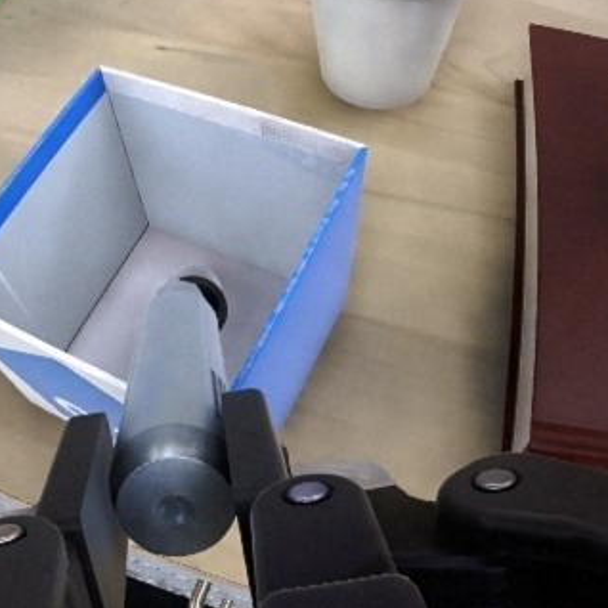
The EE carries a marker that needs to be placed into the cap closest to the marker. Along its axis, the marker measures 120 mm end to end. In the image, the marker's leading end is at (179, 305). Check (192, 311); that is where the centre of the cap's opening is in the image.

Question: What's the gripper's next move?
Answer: Swing the marker's rear end 5 deg toward the top of the picture, pivoting on its leading end. Move the marker 3.9 mm right and 3.2 mm toward the bottom of the picture. Then push it straight in.
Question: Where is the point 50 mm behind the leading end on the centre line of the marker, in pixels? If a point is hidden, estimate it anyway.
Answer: (177, 360)
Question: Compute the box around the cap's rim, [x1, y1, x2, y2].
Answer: [164, 282, 220, 338]
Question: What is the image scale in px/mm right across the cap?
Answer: 3.2
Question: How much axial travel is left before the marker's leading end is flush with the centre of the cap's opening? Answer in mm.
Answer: Unclear when looking along the axis: roughly 0 to 23 mm. A look from the side would help.
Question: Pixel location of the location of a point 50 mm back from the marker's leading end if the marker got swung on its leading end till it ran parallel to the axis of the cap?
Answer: (174, 343)
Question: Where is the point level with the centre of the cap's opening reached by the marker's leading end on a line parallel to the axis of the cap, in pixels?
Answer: (180, 300)
